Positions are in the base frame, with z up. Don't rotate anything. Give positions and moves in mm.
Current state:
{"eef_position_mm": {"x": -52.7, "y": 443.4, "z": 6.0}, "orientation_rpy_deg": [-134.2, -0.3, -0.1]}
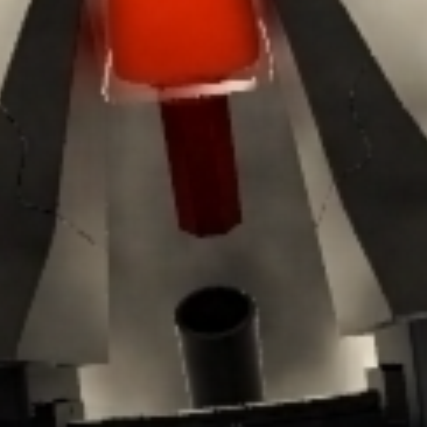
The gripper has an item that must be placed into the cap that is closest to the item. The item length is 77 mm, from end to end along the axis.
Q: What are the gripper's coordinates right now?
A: {"x": -52.7, "y": 443.4, "z": 6.0}

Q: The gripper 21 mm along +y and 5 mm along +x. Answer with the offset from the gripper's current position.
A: {"x": 5.0, "y": 21.0, "z": 0.0}

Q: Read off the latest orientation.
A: [-134.2, -0.3, -0.1]
